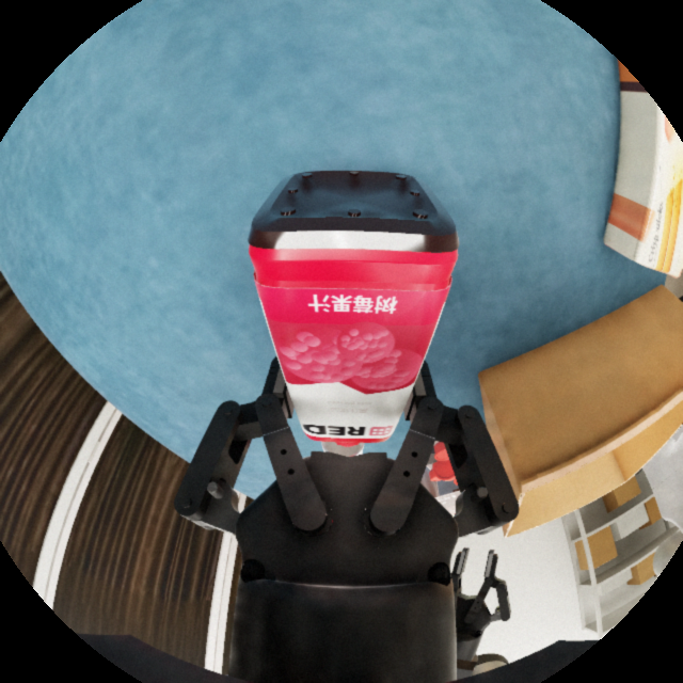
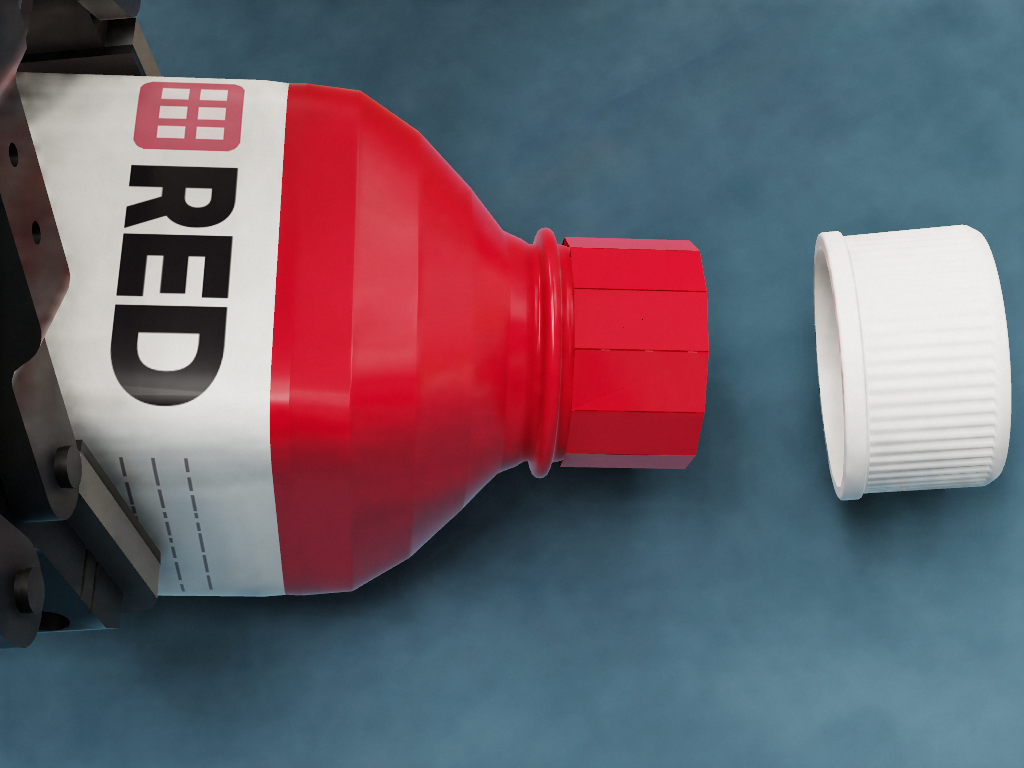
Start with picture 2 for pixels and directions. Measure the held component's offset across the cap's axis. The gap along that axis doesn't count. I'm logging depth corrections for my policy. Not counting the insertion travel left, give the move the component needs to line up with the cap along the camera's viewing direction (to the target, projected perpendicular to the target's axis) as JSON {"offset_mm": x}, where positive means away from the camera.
{"offset_mm": -2.1}
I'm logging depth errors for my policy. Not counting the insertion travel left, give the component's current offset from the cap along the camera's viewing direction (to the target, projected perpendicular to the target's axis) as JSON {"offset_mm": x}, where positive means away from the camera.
{"offset_mm": 2.1}
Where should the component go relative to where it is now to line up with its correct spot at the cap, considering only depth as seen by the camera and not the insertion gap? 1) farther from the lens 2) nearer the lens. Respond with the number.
2
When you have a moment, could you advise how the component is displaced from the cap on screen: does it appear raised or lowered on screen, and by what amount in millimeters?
Raised, 3.4 mm
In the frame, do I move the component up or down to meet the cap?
down
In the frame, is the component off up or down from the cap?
up
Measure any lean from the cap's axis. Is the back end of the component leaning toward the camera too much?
Yes
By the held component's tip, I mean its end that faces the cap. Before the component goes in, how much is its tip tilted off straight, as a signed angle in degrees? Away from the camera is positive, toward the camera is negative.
+9°
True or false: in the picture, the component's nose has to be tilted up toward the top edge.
True
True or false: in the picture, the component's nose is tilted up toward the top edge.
False
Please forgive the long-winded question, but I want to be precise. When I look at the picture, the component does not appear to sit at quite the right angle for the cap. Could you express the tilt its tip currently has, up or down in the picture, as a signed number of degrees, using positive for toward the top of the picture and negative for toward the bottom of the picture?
-6°
